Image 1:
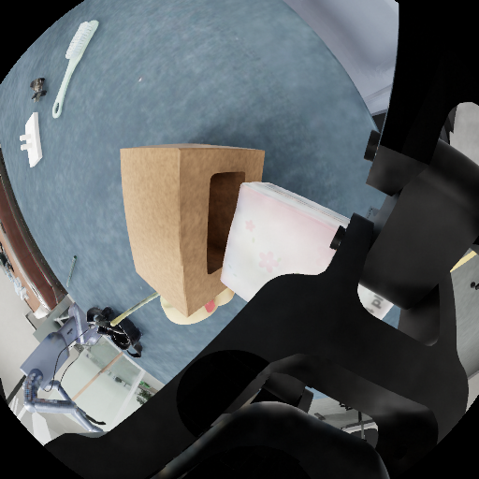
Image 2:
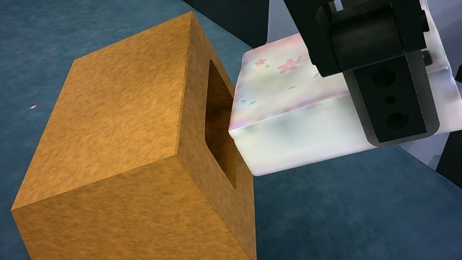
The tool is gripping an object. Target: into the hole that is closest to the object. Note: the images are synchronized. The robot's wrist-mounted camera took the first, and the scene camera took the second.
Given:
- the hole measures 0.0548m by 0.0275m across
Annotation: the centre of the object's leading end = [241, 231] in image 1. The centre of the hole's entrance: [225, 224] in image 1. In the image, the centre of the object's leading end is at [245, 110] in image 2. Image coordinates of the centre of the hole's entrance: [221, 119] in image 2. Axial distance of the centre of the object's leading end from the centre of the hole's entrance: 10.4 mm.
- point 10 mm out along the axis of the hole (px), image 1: [241, 230]
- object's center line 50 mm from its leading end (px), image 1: [333, 284]
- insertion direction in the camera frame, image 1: [-0.80, -0.34, 0.49]
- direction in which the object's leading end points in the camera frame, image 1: [-0.76, -0.46, 0.45]
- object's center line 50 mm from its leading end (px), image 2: [373, 72]
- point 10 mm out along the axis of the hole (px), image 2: [245, 111]
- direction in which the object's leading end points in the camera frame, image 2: [-0.89, 0.25, 0.38]
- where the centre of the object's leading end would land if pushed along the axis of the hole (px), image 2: [221, 119]
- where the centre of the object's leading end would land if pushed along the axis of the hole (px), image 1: [225, 224]
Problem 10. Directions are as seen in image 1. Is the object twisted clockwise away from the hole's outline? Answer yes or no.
Yes
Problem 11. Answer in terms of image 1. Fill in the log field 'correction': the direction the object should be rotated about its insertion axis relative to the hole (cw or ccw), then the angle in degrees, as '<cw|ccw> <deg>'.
ccw 3
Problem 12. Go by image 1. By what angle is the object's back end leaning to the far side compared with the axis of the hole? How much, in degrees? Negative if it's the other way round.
+2
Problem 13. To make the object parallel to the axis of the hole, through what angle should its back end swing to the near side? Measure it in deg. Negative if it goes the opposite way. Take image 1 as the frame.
+2
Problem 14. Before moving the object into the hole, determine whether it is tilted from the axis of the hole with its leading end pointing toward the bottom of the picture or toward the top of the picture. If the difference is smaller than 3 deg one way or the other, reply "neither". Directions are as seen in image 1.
up
